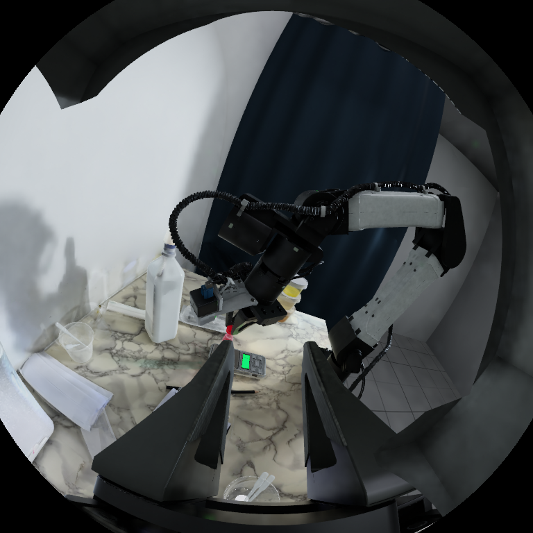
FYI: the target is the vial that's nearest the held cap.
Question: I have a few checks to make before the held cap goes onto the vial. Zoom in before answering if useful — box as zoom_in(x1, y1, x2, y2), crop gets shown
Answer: zoom_in(170, 280, 270, 380)
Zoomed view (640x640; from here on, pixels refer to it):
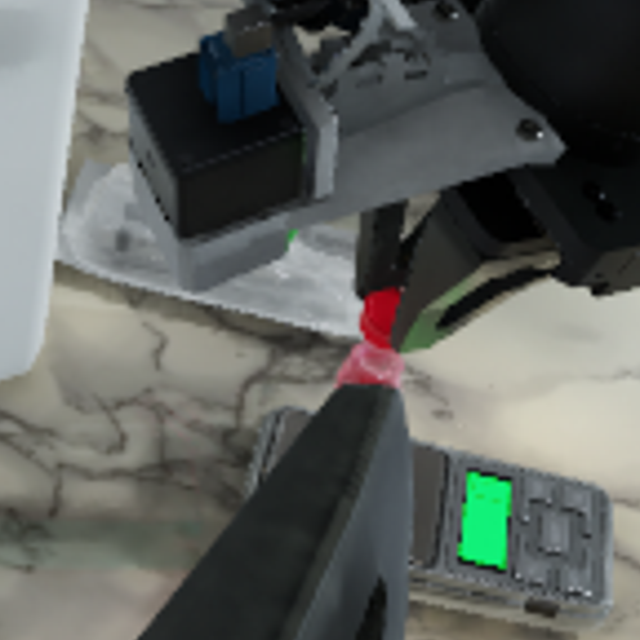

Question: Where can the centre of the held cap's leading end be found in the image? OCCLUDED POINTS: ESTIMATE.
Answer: (383, 328)

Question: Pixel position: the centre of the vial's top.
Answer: (377, 358)

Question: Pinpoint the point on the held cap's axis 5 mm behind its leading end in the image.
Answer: (389, 319)

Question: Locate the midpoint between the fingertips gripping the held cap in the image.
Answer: (389, 319)

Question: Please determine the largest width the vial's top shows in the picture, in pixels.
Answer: 55

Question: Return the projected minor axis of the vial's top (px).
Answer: 35

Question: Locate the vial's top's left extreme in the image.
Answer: (351, 349)

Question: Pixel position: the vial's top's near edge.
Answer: (371, 375)

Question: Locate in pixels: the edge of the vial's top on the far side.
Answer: (383, 341)

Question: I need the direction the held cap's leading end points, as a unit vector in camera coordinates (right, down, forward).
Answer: [-0.46, 0.75, 0.48]

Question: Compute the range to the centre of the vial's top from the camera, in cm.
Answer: 39.7 cm

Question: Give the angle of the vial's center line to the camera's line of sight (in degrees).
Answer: 48

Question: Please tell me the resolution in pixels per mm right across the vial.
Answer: 3.5

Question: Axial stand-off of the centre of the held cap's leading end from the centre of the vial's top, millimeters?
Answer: 3.7 mm

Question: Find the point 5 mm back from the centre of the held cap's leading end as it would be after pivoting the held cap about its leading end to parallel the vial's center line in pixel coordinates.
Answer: (387, 316)

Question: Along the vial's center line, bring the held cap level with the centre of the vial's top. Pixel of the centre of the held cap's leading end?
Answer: (380, 337)

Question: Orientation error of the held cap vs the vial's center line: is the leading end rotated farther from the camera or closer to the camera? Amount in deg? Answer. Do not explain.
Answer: 9° farther

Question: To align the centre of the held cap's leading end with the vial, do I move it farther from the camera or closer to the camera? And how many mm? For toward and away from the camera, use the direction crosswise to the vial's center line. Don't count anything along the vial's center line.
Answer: 9.2 mm closer

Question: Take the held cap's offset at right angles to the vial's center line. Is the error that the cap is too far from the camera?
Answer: Yes
